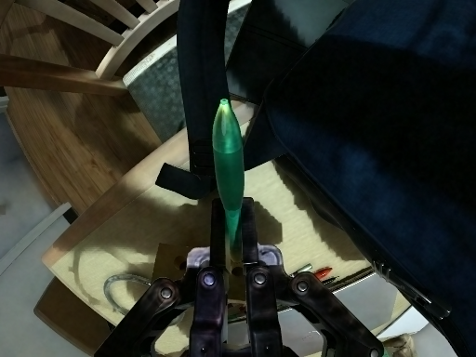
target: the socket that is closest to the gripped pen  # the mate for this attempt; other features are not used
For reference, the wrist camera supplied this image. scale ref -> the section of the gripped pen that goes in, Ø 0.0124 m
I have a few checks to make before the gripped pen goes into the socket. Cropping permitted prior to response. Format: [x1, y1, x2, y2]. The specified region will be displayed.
[210, 200, 310, 300]
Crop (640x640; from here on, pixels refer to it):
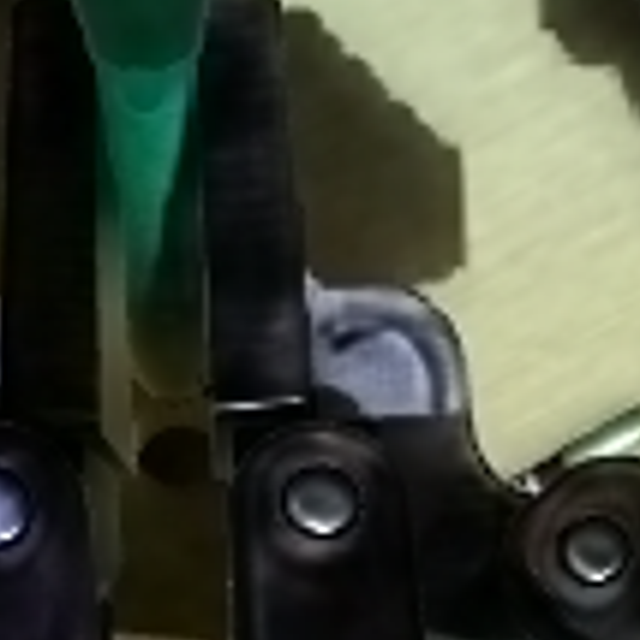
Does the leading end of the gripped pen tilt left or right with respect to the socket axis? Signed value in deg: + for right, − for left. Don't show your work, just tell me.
2
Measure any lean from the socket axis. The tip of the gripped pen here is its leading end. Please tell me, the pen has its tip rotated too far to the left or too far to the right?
Too far to the right.
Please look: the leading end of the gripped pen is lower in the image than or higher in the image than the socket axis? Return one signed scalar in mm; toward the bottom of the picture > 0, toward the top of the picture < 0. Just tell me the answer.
-7
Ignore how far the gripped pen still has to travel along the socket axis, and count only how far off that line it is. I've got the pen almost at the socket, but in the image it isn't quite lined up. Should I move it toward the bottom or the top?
bottom
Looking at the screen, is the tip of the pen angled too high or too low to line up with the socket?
Too low
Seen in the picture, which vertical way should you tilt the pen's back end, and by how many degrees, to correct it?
Down, 4°
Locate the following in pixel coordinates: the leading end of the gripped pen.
(176, 382)
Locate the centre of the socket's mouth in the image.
(182, 438)
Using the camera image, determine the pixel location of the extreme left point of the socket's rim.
(131, 438)
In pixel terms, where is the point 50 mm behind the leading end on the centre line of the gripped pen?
(161, 222)
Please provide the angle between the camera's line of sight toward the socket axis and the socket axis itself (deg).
12 degrees
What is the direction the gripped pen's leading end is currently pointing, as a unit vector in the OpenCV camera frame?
[0.03, 0.65, 0.76]
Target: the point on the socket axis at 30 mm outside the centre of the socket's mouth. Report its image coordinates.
(182, 383)
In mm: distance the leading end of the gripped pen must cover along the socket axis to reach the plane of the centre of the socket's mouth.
Can't tell exactly when looking along the axis: roughly 0 to 19 mm. A side view would help.
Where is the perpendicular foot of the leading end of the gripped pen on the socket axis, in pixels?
(182, 432)
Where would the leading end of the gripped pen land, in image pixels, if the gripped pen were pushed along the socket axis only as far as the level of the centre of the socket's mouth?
(176, 389)
